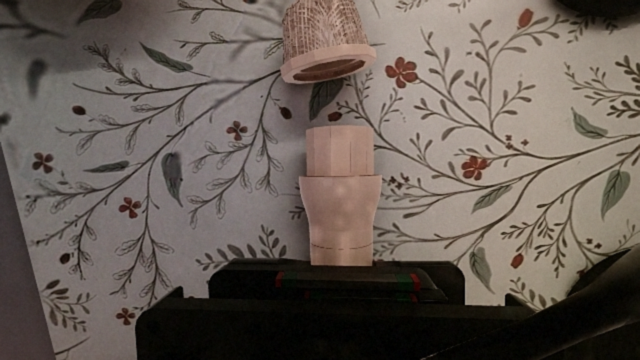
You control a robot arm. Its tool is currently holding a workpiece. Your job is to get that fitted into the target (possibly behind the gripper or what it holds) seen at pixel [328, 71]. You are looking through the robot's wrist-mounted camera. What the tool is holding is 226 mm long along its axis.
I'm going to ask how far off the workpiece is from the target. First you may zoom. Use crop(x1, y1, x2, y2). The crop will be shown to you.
crop(190, 0, 510, 320)
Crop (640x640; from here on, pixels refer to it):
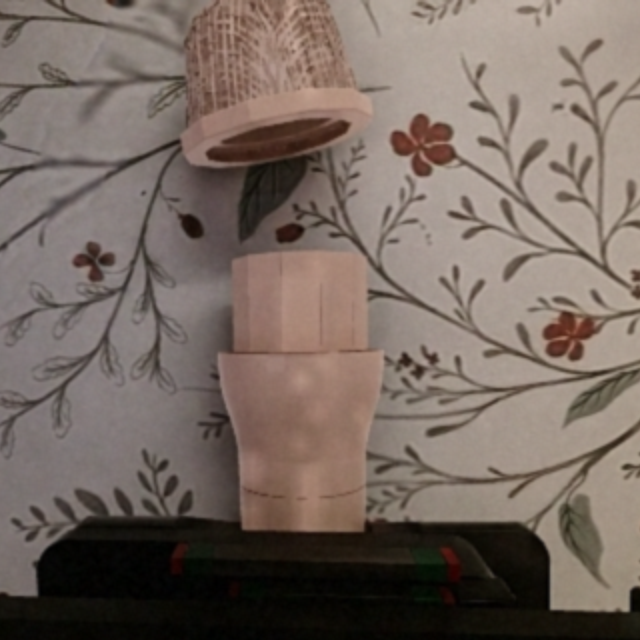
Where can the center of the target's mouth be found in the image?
(277, 142)
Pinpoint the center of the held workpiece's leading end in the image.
(298, 260)
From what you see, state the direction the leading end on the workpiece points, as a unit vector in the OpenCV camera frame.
[-0.02, -1.00, -0.04]
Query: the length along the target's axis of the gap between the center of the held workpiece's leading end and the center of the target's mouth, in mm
32 mm
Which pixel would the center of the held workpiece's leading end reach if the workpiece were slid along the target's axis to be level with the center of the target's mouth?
(277, 141)
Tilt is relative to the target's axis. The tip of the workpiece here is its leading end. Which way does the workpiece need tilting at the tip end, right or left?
Left
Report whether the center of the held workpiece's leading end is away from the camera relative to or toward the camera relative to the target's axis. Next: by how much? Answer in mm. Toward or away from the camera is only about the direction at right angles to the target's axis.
Unclear from this view: probably between 3 mm toward and 7 mm away. I'd look again from closer, or from another side.
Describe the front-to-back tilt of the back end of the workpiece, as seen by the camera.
Leaning toward the camera
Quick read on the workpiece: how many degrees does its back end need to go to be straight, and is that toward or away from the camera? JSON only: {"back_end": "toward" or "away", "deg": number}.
{"back_end": "away", "deg": 7}
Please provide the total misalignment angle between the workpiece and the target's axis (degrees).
11°
